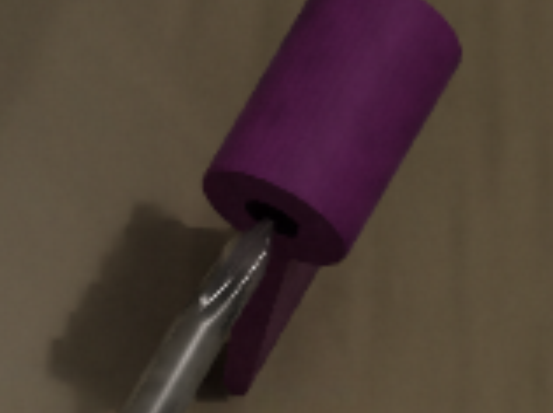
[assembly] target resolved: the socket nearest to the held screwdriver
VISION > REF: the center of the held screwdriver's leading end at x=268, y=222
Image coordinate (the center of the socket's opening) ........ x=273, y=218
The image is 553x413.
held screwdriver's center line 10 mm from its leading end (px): x=226, y=294
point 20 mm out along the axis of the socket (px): x=177, y=381
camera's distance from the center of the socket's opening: 21.5 cm
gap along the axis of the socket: 1.1 mm
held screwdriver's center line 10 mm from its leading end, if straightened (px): x=221, y=303
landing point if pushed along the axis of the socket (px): x=274, y=212
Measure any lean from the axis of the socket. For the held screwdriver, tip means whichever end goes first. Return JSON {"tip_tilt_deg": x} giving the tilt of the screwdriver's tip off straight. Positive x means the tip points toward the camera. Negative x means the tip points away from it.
{"tip_tilt_deg": -15}
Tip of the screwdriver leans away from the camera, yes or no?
Yes
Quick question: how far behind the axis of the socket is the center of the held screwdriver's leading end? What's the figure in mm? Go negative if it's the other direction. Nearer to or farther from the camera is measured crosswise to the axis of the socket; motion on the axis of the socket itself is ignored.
-1.6
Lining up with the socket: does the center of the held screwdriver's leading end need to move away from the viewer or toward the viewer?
away
